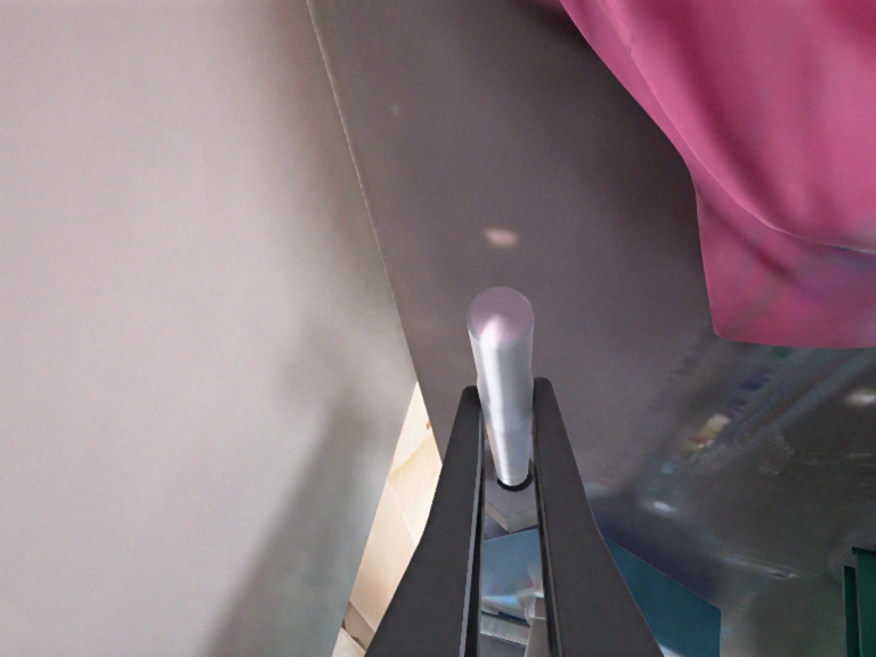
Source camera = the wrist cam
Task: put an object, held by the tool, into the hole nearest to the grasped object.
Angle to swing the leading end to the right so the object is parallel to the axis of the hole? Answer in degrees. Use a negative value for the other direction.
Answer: 1
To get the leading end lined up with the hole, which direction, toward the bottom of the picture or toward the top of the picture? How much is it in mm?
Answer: Up, 0.1 mm
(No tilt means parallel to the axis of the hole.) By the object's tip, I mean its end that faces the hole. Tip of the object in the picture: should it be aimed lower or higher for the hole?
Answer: lower
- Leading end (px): (512, 469)
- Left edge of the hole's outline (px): (493, 471)
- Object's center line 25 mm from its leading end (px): (511, 456)
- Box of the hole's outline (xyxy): [493, 450, 534, 491]
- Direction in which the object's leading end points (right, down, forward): [0.12, 0.36, 0.92]
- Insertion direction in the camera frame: [0.14, 0.45, 0.88]
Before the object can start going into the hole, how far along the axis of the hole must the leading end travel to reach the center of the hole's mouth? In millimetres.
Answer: Hard to tell when looking along the axis: about 0 to 14 mm. A look from the side would settle it.
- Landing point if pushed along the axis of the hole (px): (512, 471)
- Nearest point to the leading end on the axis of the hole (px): (513, 469)
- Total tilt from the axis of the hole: 5°
